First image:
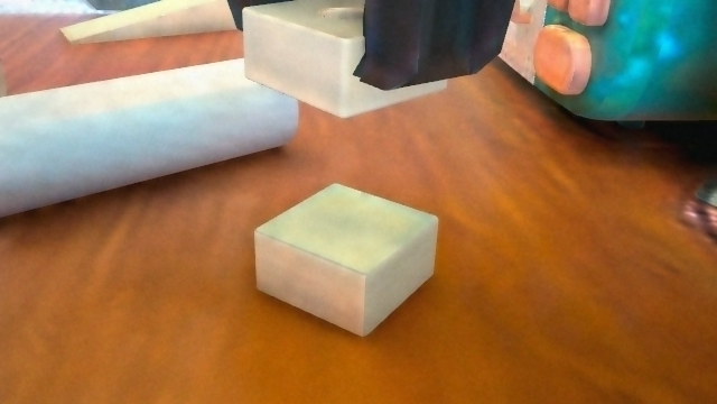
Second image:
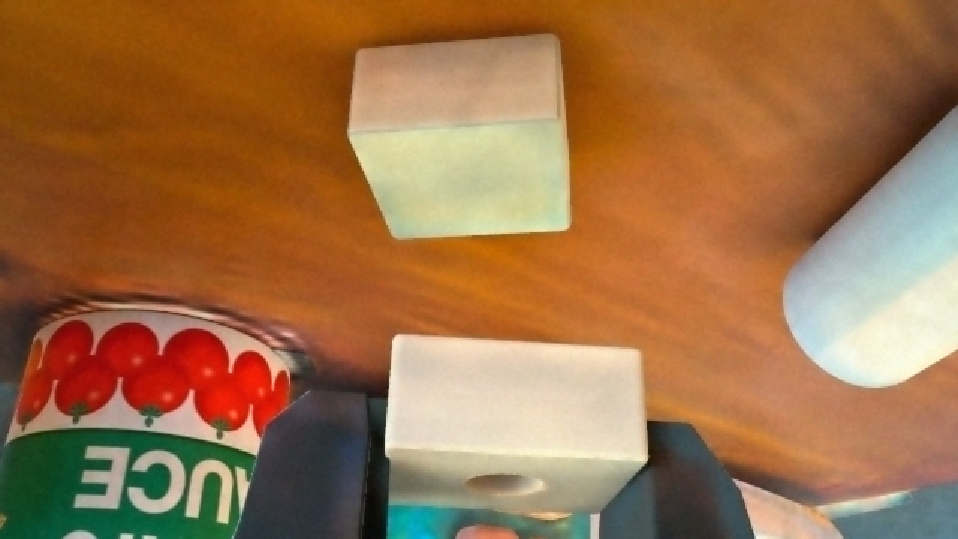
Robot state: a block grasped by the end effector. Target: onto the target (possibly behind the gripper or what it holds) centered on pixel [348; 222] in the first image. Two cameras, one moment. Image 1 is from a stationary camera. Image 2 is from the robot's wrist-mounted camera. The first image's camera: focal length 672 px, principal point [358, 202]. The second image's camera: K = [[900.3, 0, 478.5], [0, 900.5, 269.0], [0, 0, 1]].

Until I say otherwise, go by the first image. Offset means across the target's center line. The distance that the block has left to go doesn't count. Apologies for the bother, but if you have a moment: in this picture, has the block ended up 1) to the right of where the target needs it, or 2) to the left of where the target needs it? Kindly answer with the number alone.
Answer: 2
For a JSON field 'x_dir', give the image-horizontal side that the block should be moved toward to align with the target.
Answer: right
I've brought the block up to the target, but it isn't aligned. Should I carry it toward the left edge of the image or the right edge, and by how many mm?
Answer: The right edge, 1.5 mm
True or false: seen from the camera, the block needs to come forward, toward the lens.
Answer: True
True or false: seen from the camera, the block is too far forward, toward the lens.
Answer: False
